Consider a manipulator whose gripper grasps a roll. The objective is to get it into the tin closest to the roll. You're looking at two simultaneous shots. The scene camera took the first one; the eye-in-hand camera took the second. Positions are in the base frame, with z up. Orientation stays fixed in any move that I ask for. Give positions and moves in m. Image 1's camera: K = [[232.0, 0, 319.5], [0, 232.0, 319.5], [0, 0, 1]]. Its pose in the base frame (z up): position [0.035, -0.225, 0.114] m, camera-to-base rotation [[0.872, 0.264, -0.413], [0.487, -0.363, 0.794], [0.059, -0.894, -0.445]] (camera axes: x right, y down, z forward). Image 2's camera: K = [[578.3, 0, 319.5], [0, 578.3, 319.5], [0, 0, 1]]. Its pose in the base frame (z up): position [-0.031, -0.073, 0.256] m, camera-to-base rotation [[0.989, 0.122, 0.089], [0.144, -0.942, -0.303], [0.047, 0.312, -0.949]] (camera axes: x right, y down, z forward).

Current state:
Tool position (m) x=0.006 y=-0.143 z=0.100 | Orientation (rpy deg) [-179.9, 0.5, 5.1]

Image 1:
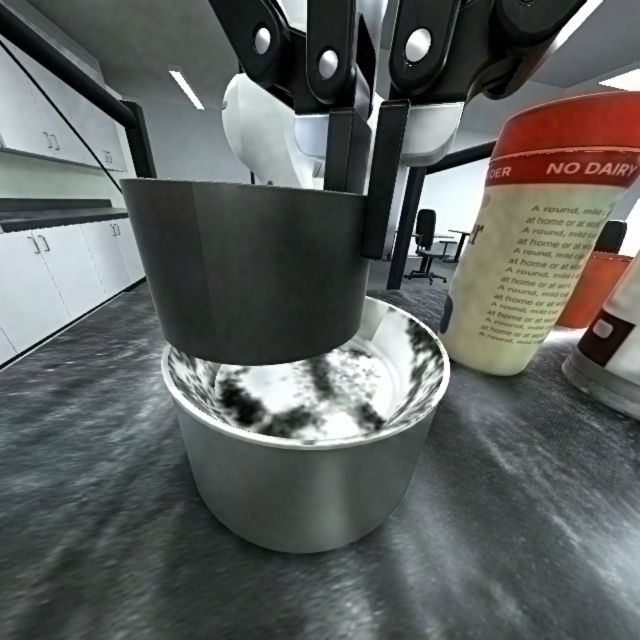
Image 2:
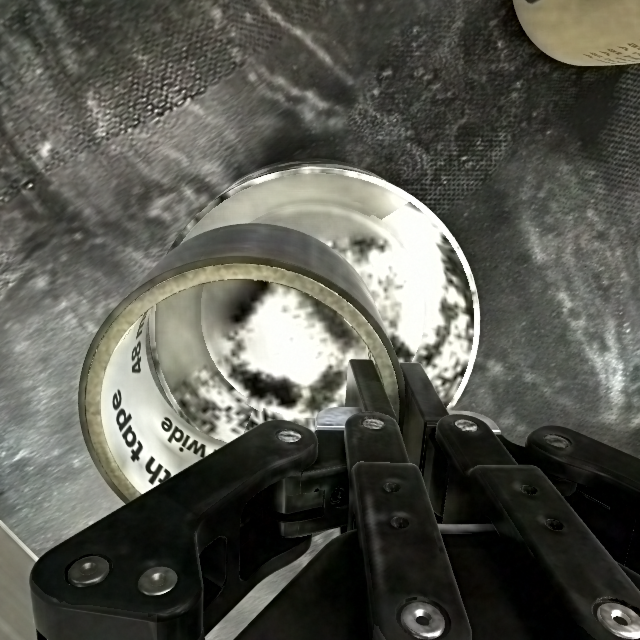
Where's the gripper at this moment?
x=0.006 y=-0.143 z=0.100

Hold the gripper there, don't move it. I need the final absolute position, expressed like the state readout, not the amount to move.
x=0.006 y=-0.143 z=0.100
